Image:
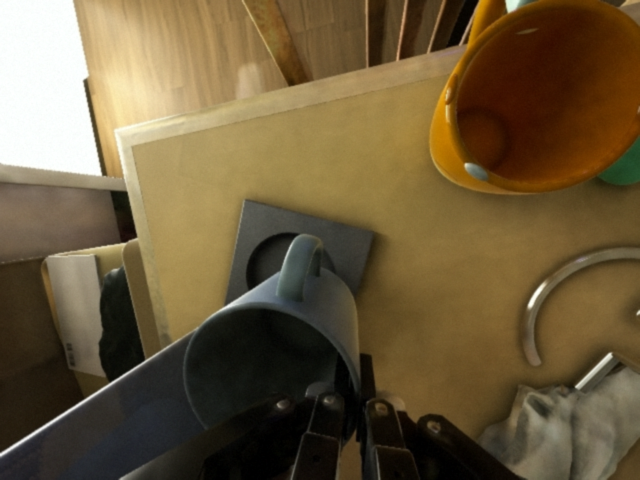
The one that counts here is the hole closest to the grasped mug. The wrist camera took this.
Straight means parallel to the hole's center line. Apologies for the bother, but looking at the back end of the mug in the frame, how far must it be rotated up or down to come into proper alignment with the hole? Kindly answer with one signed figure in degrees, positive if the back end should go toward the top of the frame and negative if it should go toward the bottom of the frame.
+2.8°

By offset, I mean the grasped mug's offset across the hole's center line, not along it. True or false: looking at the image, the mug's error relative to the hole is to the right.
True

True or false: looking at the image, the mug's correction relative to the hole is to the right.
False

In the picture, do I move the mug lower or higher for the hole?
Move it higher in the picture.

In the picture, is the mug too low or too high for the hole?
It's too low in the picture.

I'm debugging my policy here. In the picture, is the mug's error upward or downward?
Downward
